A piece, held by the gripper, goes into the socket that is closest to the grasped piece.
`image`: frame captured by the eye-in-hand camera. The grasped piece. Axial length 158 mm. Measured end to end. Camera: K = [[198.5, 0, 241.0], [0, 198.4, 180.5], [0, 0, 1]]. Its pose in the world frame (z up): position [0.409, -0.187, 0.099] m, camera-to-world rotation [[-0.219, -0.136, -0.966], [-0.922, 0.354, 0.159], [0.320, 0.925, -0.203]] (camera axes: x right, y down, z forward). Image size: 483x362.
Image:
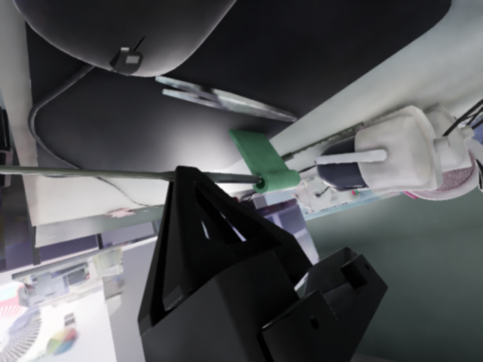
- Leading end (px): (258, 179)
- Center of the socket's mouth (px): (260, 183)
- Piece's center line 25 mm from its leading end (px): (239, 179)
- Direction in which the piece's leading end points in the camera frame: [0.69, 0.02, 0.73]
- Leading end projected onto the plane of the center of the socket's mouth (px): (260, 179)
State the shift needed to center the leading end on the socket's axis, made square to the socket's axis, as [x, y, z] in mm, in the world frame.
[-0.8, 1.1, 2.9]
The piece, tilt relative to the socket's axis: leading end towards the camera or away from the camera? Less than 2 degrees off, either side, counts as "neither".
neither
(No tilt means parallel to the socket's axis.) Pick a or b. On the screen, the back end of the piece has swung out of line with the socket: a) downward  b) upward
b
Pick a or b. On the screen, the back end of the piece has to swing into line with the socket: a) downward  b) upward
a
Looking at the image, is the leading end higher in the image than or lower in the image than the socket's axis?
Higher
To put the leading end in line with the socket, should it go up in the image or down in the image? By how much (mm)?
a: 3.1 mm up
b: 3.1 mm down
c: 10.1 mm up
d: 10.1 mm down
b
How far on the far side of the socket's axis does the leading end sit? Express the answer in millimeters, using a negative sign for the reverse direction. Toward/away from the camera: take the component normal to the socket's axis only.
-0.5
